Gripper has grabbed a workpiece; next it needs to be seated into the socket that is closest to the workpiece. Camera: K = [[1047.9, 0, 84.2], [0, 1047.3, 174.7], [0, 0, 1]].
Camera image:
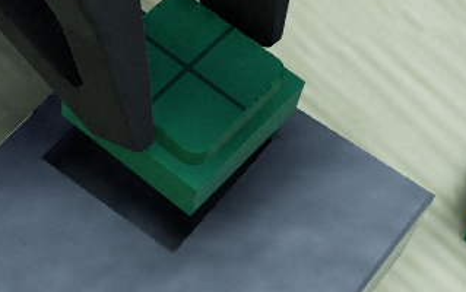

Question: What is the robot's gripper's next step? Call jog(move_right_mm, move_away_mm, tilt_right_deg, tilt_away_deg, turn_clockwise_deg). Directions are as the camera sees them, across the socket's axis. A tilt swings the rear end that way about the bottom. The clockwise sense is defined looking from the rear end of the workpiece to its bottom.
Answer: jog(-3.3, -2.9, -2, 0, -3)
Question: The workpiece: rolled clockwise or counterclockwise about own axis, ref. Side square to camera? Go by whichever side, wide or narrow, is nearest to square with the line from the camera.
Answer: Clockwise
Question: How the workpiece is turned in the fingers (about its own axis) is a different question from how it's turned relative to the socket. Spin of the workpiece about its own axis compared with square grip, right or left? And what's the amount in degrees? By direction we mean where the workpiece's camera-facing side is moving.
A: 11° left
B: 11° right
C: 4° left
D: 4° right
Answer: D
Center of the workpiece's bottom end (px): (179, 112)
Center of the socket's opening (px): (157, 148)
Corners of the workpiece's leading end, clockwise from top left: (61, 114), (169, 19), (295, 110), (189, 216)
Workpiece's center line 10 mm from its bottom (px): (185, 81)
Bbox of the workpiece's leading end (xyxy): [61, 19, 295, 216]
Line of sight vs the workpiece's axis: 34°
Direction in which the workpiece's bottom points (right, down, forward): [-0.03, 0.50, 0.86]
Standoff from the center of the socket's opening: 9 mm
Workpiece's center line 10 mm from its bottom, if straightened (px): (183, 81)
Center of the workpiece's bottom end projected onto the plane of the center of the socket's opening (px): (175, 138)
